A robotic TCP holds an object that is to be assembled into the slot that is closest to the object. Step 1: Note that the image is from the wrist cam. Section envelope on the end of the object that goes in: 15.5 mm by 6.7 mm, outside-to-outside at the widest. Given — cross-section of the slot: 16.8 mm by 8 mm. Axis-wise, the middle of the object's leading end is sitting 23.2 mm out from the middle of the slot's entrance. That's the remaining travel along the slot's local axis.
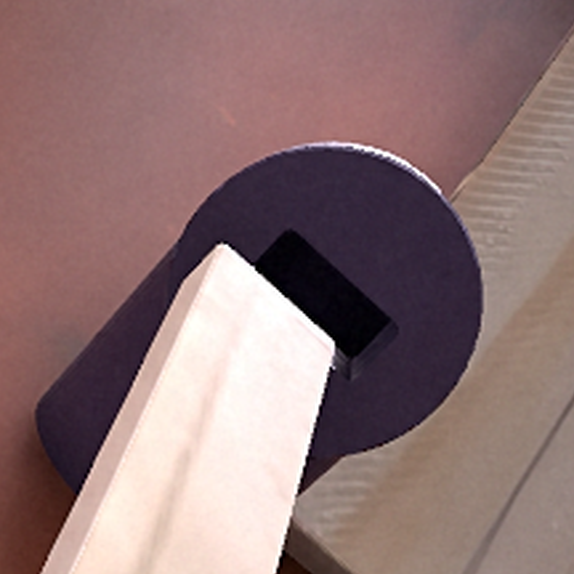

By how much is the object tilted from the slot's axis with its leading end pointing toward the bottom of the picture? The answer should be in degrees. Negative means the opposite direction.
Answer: -12

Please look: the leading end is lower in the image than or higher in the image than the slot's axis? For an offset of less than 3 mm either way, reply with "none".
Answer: none

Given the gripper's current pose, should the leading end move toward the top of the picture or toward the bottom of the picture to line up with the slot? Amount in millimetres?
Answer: 1.2 mm down

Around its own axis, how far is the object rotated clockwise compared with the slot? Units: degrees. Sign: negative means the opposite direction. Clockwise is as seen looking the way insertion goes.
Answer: 1

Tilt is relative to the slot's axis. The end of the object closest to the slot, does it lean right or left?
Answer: It leans right.

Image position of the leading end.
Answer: (258, 313)

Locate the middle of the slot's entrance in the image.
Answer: (320, 305)

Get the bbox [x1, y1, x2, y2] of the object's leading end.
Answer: [178, 237, 340, 387]

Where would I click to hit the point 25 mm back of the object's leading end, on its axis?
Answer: (227, 397)

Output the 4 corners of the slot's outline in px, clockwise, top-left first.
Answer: (289, 224), (404, 330), (350, 384), (238, 279)

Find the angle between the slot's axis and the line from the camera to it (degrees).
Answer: 5

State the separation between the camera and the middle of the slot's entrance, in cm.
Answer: 23.1 cm

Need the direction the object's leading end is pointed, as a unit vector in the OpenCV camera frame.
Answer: [0.29, -0.40, 0.87]

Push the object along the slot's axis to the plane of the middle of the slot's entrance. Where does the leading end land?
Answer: (269, 293)

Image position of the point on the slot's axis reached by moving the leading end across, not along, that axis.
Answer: (315, 326)

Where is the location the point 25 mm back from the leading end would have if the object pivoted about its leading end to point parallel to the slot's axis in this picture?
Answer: (244, 340)
